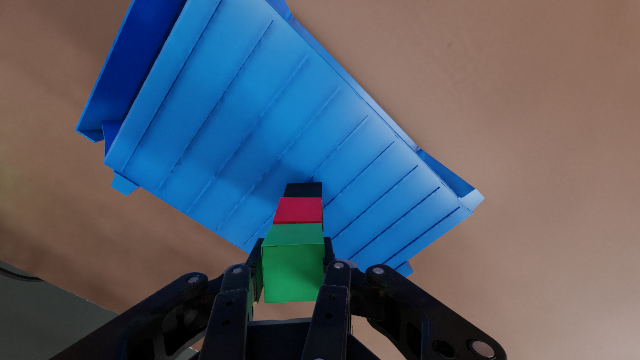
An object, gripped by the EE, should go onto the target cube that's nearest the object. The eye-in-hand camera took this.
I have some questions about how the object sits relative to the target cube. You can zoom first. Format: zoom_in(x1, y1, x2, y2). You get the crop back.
zoom_in(230, 180, 370, 320)
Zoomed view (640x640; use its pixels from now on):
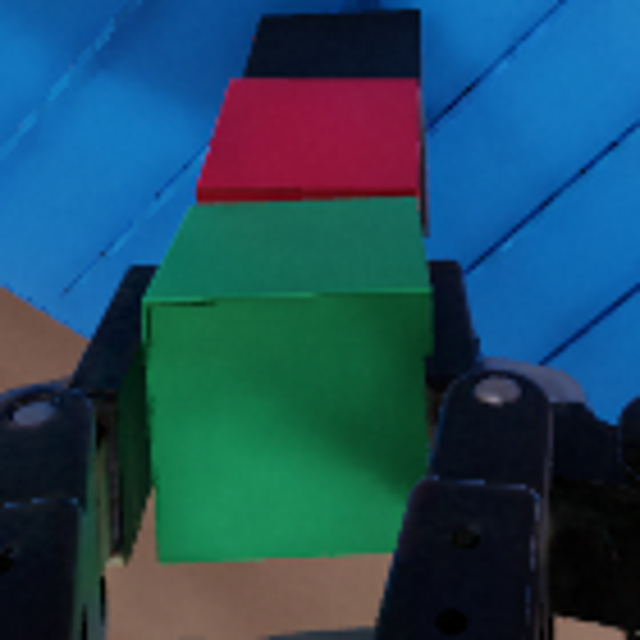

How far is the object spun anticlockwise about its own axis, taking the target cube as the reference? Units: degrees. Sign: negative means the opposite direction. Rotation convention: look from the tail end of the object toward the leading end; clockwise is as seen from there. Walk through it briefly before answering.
Across its leading end, its midline runs from [195, 311] to [419, 302]
Matched to the target cube, that would run from [195, 309] to [419, 304]
So it's rolled about 1° anticlockwise
Answer: 1

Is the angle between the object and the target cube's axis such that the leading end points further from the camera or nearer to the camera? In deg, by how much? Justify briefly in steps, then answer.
Leading end at [308, 307]
30 mm back along its center line: [295, 408]
If it were straight, that would be at [287, 465]
The difference has a component of 49.4 px nearer to the camera
At about 5.61 px/mm, that's 49.4 / 5.61 = 8.8 mm
Its tail end leans asin(8.8 / 30) = 17° that way, so its leading end points further from the camera
Answer: 17 deg further

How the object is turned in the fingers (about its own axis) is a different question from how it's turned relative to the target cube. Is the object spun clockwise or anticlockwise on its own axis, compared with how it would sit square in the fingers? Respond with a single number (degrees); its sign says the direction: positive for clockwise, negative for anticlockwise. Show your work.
Across its leading end, its midline runs from [195, 311] to [419, 302]
Square in the fingers, that would run from [195, 313] to [419, 300]
So it's rolled about 1° clockwise
Answer: 1

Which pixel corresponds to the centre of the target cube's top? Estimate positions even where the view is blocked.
[311, 278]

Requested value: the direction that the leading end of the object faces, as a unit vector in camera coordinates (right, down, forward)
[-0.04, -0.14, 0.99]

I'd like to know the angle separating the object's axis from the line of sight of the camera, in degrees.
25

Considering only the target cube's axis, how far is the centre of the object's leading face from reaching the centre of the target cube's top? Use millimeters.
6.9 mm

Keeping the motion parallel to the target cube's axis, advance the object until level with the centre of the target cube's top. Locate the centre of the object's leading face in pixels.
[311, 277]

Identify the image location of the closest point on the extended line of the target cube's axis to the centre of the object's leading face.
[307, 307]

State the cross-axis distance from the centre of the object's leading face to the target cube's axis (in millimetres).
0.1
